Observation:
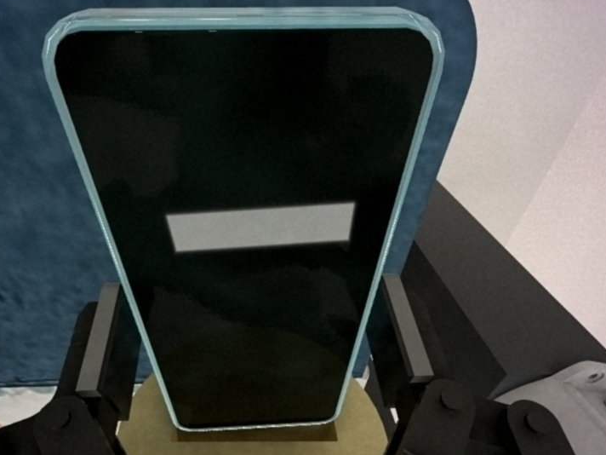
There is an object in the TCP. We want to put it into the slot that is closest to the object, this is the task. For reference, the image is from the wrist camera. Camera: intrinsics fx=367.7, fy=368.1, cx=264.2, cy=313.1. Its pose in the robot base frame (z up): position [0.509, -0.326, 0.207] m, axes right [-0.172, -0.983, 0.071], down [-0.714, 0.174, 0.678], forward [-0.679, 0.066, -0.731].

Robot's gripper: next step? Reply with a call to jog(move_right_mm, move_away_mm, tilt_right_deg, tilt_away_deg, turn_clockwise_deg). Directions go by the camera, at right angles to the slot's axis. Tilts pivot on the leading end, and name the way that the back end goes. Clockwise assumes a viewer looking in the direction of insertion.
jog(-0.2, -4.2, 4, 4, 1)
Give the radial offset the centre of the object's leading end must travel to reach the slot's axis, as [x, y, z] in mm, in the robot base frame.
[0.2, 0.8, 4.1]
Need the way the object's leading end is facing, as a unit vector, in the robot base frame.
[-0.98, 0.17, -0.06]
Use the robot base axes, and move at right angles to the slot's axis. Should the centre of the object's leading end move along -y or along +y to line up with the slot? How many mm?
0.8 mm +y
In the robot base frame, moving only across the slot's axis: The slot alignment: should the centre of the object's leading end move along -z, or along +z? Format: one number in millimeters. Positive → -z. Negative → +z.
-4.1
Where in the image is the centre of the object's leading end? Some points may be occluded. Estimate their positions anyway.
[256, 418]
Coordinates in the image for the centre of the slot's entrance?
[255, 429]
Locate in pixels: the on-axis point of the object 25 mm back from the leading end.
[256, 390]
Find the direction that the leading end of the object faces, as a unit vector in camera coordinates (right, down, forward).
[0.00, 0.69, 0.72]
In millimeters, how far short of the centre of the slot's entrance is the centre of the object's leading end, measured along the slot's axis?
3.0 mm
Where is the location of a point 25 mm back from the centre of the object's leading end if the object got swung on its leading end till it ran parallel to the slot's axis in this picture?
[260, 387]
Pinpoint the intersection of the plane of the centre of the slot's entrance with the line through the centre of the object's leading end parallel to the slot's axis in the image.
[256, 422]
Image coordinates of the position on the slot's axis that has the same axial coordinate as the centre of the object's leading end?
[255, 426]
